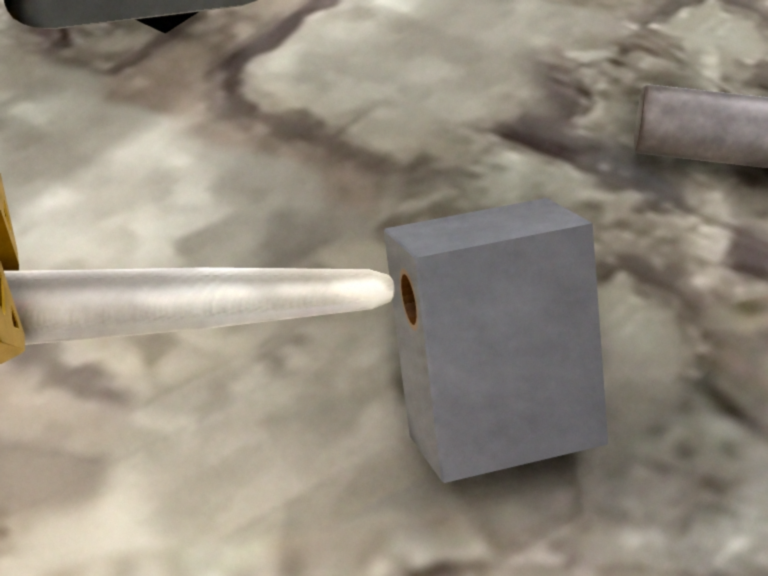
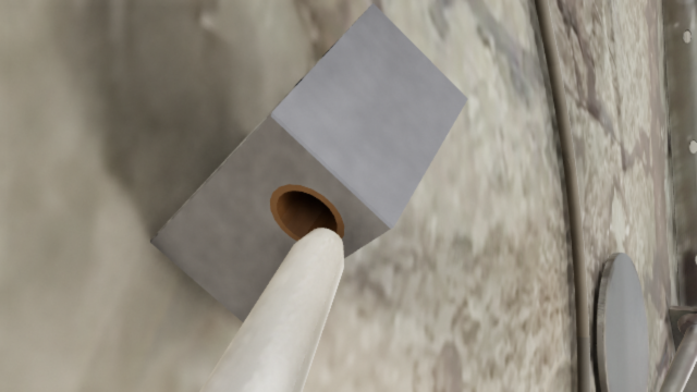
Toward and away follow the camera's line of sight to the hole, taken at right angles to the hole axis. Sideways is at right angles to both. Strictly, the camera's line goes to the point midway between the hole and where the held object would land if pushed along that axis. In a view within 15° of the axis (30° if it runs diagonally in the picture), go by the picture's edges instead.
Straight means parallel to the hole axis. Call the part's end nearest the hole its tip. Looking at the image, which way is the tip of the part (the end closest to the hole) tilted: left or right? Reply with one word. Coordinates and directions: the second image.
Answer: left
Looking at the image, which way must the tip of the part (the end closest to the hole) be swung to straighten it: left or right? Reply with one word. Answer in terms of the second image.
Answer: right
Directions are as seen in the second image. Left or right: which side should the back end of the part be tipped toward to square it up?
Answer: Left
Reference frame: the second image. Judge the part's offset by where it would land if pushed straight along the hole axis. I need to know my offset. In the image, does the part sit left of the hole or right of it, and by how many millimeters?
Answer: Right of it, 5.2 mm
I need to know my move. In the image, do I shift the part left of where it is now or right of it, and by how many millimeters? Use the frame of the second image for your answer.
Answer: Left of it, 5.2 mm
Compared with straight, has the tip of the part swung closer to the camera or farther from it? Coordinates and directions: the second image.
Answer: farther
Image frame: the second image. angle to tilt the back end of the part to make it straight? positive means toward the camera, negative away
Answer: -9.0°
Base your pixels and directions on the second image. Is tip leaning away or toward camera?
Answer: away
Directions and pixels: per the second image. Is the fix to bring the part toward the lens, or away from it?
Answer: Away from the lens, 4.0 mm.
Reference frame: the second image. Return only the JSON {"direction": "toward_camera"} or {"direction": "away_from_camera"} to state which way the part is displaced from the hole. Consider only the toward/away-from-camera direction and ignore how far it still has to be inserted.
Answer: {"direction": "toward_camera"}
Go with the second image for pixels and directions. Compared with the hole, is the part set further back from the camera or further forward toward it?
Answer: Further forward
